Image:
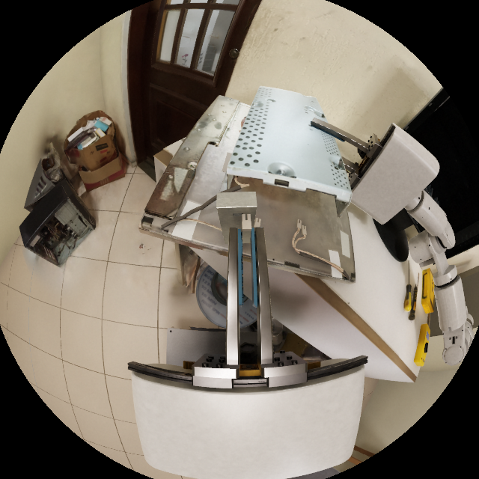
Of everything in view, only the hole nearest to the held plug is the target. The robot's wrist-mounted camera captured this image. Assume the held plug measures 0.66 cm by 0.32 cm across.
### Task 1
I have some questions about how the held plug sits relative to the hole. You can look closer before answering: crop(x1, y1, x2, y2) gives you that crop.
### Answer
crop(190, 180, 290, 280)
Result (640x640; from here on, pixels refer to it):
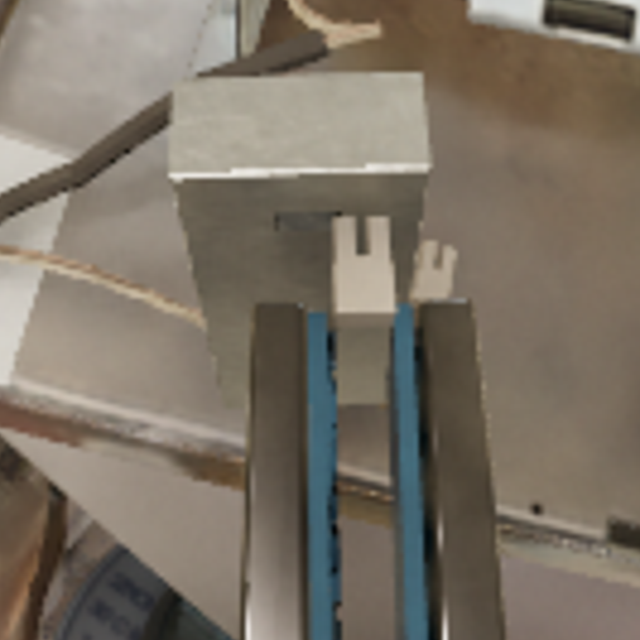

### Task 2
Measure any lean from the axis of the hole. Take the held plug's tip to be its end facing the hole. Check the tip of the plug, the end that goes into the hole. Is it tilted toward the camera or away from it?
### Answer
Away from it

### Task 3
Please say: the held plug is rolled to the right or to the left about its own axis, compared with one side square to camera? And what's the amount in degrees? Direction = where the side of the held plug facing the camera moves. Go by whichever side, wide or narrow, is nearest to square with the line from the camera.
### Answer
Can't tell exactly from this view: somewhere between 30° left and 10° right. I'd look again from closer, or from another side.

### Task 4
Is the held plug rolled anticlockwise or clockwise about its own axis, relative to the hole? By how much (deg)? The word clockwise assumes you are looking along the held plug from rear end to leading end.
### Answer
Unclear from this view: probably between 24° clockwise and 16° anticlockwise. I'd look again from closer, or from another side.

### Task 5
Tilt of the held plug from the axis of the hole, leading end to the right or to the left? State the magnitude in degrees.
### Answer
1° right

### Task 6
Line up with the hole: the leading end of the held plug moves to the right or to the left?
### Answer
Left

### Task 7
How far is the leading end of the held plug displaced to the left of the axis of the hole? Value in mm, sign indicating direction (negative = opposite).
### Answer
-5.9

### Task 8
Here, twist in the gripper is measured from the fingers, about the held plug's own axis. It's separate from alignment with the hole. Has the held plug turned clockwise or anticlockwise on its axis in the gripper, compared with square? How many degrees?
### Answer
Unclear from this view: somewhere between 20° clockwise and 20° anticlockwise. I'd look again from closer, or from another side.

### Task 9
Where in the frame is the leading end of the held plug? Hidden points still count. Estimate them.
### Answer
(360, 223)

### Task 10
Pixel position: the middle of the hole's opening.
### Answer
(308, 221)

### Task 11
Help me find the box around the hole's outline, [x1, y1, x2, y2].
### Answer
[275, 211, 341, 231]

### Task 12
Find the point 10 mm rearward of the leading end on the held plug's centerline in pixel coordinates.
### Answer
(364, 296)

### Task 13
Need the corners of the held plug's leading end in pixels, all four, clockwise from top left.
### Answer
(333, 215), (388, 214), (387, 231), (333, 232)

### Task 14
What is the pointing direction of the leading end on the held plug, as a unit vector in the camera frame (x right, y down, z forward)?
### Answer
[-0.02, -0.87, 0.49]

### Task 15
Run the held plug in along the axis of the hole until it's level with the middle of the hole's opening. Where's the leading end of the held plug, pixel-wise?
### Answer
(360, 218)

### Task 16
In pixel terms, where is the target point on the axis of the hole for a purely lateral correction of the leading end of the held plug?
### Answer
(309, 226)
